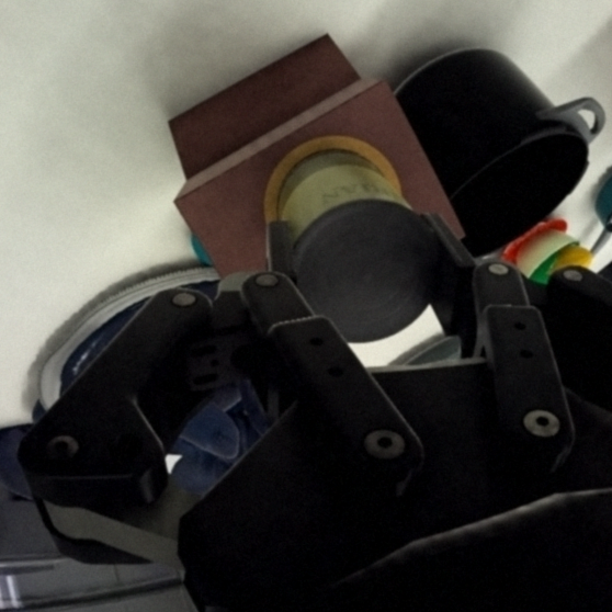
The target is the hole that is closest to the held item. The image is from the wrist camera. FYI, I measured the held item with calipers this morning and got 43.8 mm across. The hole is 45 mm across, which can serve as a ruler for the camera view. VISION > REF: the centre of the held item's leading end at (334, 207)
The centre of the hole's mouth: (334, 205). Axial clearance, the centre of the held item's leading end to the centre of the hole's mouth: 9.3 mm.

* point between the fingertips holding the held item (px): (352, 242)
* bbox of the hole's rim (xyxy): [276, 148, 390, 260]
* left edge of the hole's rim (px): (276, 206)
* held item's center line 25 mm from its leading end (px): (345, 230)
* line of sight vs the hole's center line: 15°
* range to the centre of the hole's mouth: 22.3 cm
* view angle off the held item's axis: 20°
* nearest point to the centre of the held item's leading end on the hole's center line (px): (337, 211)
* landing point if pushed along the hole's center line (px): (331, 202)
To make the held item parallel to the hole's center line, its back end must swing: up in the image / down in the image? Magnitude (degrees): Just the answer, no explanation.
5° up
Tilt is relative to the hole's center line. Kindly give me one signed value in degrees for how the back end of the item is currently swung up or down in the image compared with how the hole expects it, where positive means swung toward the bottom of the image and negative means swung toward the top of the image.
+5°
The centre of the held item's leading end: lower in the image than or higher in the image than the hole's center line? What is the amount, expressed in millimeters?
1 mm higher
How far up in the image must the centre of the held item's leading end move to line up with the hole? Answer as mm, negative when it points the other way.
-1
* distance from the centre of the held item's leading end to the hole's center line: 2 mm
